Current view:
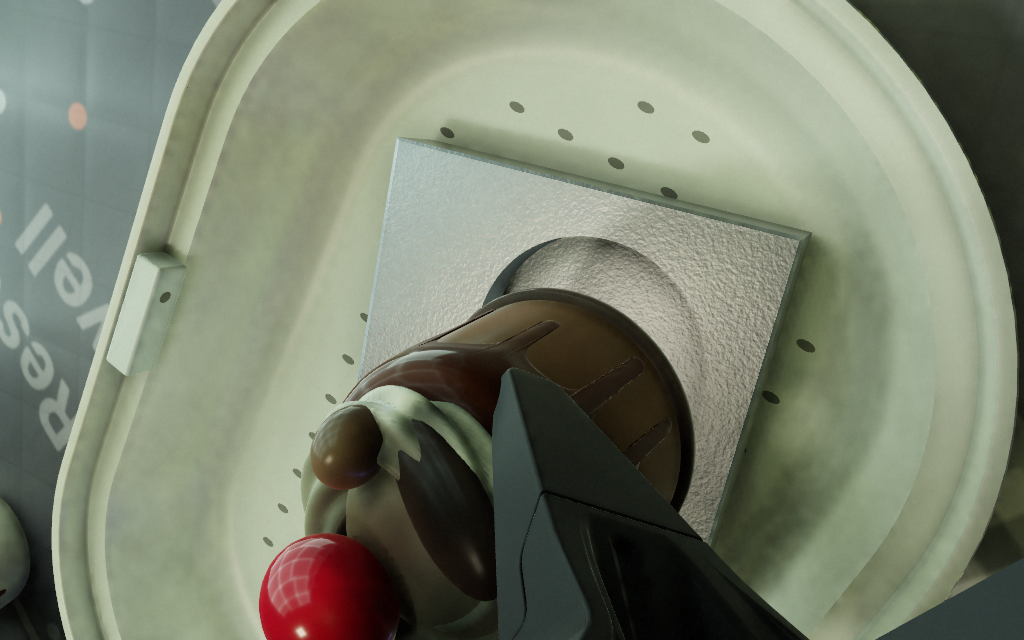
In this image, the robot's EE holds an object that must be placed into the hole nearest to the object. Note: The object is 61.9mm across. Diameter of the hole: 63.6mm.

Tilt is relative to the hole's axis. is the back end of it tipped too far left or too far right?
left

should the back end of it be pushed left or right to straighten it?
right

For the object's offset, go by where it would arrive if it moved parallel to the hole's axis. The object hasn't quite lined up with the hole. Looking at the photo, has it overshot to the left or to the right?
It has overshot to the right.

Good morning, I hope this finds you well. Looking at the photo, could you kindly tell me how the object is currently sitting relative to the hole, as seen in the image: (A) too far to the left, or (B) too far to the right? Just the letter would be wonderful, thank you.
B

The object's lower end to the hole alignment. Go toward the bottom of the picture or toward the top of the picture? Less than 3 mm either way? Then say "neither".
Up

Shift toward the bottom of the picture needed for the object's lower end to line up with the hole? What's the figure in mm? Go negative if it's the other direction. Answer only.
-7.1

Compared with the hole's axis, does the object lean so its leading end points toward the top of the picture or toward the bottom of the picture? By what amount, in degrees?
3 degrees up

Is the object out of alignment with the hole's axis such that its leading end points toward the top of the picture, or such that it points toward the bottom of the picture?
Up
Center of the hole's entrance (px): (583, 358)
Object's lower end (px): (560, 425)
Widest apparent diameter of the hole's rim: 247 px
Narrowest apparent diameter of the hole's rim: 223 px
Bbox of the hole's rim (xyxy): [474, 236, 705, 476]
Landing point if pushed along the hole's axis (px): (609, 388)
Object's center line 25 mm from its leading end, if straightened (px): (512, 462)
